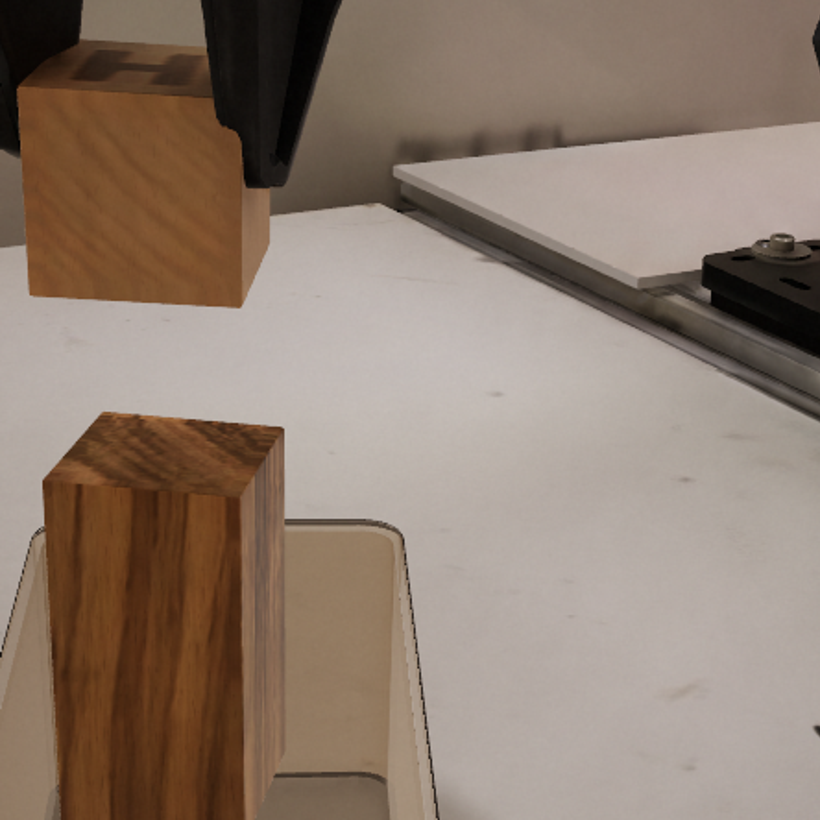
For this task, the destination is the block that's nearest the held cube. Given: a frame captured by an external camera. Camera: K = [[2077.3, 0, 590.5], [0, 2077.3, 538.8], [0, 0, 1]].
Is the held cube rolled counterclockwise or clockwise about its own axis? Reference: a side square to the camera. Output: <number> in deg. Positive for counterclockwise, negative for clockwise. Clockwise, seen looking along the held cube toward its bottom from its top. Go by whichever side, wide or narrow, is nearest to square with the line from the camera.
-11
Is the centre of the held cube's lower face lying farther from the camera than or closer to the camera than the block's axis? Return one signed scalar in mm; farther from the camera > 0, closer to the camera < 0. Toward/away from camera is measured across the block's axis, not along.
1.1
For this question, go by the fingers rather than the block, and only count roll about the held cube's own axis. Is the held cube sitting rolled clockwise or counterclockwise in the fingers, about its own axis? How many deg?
counterclockwise, 13°
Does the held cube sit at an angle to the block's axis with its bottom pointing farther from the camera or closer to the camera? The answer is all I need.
farther
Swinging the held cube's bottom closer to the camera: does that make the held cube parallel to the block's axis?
yes
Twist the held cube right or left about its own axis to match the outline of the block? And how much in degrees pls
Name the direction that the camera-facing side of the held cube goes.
left, 6°
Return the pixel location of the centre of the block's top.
[167, 451]
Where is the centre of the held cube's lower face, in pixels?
[154, 270]
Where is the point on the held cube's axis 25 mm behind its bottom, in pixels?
[149, 99]
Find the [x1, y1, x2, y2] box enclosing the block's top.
[39, 409, 286, 497]
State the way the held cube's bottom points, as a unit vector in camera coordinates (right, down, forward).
[-0.06, 0.90, 0.43]
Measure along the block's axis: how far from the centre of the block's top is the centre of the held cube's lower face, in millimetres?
27.9 mm
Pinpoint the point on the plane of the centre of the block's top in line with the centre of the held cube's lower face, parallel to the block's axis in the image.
[159, 448]
